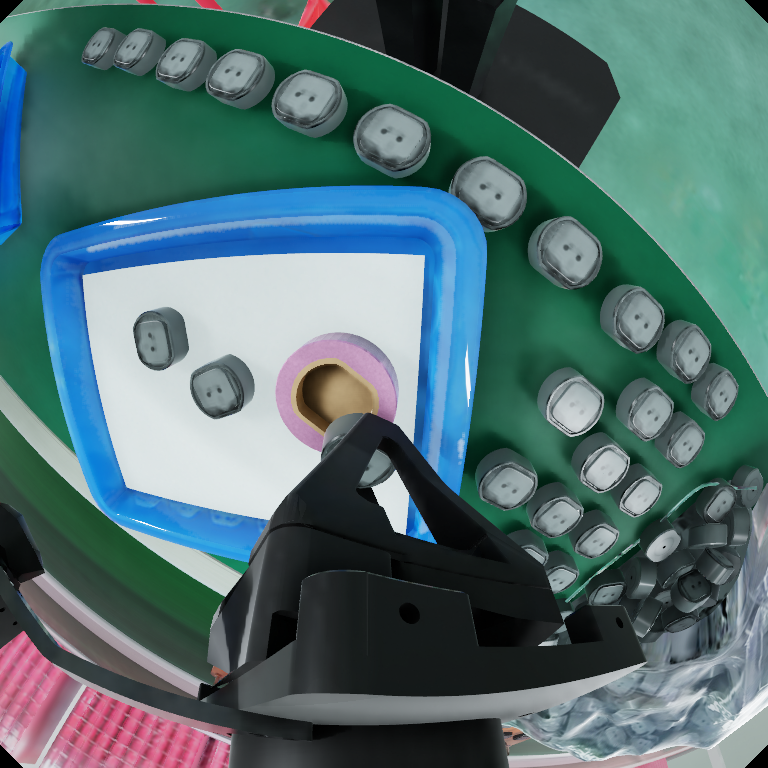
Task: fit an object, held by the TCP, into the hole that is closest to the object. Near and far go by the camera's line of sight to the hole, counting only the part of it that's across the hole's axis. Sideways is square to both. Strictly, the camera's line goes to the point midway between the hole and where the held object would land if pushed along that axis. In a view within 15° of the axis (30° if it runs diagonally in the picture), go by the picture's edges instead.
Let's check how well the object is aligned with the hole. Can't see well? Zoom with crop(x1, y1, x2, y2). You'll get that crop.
crop(250, 340, 500, 590)
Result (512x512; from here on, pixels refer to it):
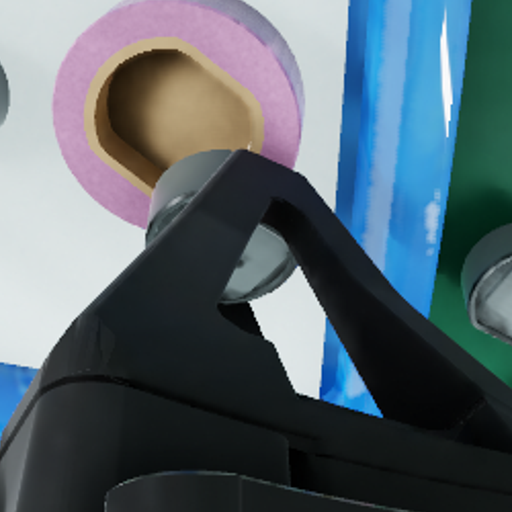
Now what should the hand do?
Tilt the object's back end 10° left and 7° towards the camera, pivoting on its leading end. Move the object 15.2 mm left and 9.1 mm towards the camera. Then guide it straight in.
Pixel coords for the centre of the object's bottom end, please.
[224, 206]
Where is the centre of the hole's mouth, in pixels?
[171, 126]
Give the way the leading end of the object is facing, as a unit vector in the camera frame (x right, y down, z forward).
[-0.03, -0.50, 0.86]
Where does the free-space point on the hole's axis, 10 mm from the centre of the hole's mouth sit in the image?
[159, 148]
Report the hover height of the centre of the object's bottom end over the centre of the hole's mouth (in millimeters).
4.1 mm
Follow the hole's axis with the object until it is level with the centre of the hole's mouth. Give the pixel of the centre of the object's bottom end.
[228, 196]
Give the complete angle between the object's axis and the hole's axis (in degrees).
13°
